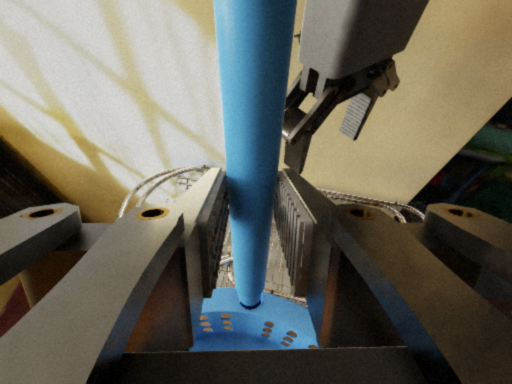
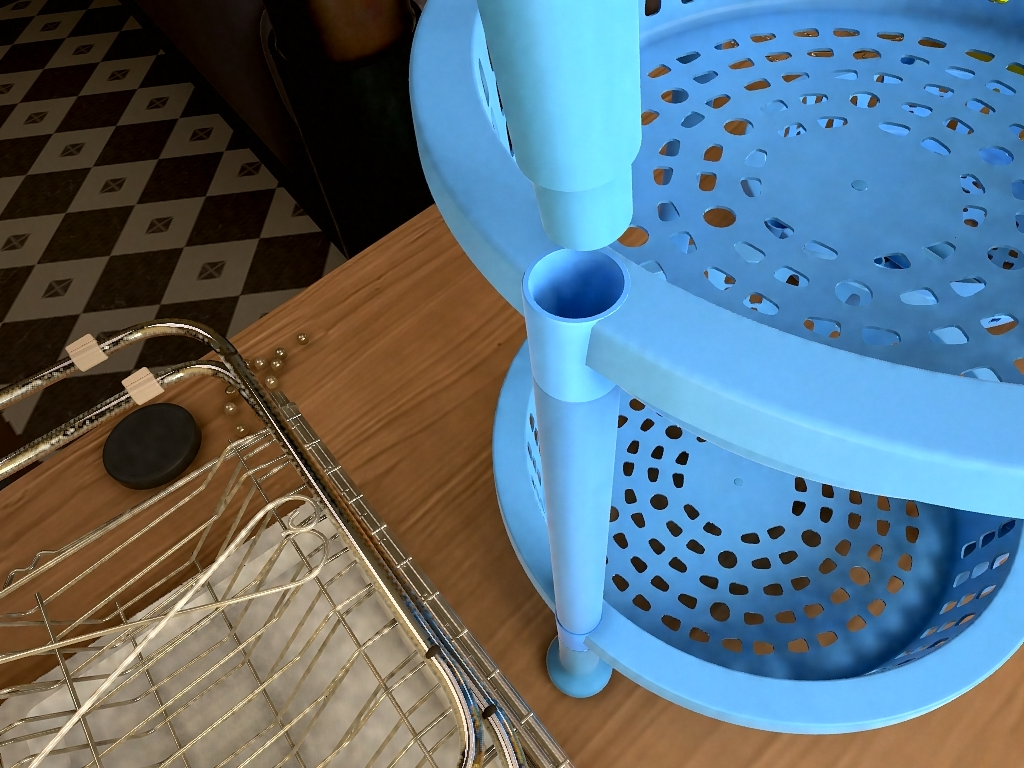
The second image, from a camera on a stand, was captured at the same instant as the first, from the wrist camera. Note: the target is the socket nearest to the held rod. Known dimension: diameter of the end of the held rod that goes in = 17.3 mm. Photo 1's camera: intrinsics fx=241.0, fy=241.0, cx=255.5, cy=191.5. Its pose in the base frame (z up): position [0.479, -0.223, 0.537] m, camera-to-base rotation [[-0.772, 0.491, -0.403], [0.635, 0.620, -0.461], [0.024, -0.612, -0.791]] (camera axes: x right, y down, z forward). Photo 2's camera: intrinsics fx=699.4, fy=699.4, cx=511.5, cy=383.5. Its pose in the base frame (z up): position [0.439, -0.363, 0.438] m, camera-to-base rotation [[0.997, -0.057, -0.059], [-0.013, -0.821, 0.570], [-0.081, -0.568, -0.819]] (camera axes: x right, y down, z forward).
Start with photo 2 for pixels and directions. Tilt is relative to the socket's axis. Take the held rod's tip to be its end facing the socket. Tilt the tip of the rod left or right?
Left

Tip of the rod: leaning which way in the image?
Right

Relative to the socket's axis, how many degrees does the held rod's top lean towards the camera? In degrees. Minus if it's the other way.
8

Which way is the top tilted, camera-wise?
Toward the camera.

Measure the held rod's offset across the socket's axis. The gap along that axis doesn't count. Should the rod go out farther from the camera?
No
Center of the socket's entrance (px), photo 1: (250, 296)
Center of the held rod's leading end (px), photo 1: (249, 294)
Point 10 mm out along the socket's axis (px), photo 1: (250, 293)
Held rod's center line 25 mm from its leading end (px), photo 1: (250, 278)
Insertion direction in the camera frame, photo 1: [-0.02, 0.61, 0.79]
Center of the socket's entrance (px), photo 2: (576, 281)
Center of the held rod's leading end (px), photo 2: (587, 216)
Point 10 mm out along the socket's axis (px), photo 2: (575, 246)
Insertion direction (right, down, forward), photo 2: [0.08, 0.57, 0.82]
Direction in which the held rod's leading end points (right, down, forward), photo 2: [0.18, 0.45, 0.87]
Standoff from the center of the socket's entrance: 16.2 mm
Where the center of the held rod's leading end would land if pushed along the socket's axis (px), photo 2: (586, 275)
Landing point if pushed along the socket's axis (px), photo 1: (249, 300)

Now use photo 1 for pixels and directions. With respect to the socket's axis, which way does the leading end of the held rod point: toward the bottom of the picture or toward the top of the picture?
Down

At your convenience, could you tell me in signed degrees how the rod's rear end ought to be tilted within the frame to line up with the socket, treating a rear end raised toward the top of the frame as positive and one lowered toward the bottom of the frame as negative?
-9°
